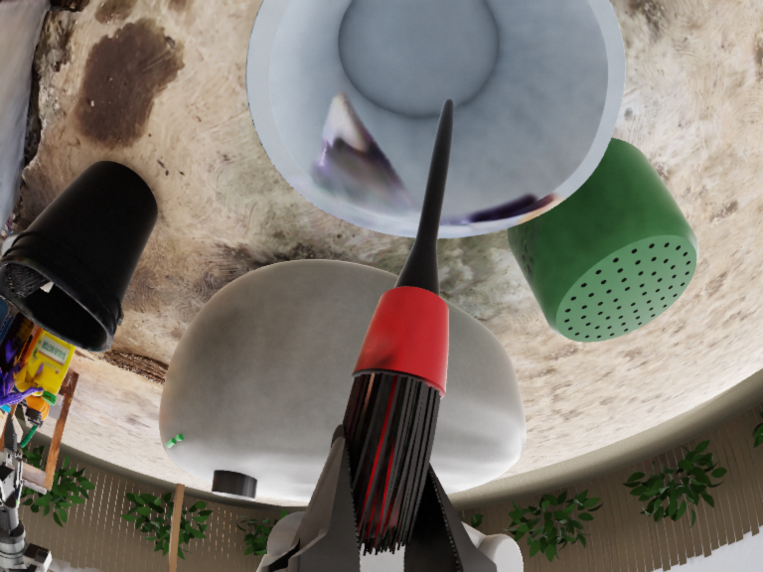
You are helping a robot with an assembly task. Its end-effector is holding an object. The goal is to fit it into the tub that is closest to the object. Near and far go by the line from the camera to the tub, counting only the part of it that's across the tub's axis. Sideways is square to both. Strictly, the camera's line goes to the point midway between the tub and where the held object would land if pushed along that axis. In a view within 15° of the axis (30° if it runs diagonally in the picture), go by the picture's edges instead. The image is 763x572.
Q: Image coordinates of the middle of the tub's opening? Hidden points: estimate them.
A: (449, 95)
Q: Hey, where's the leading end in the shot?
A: (449, 101)
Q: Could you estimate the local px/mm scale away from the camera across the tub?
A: 1.6
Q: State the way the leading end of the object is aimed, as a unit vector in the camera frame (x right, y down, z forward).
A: [0.21, -0.81, 0.54]
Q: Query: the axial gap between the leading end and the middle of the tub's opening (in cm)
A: 0.97 cm
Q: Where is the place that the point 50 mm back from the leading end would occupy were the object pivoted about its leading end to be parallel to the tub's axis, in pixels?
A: (470, 141)
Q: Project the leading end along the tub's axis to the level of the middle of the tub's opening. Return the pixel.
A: (446, 95)
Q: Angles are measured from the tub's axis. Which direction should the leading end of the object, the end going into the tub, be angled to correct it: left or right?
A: left
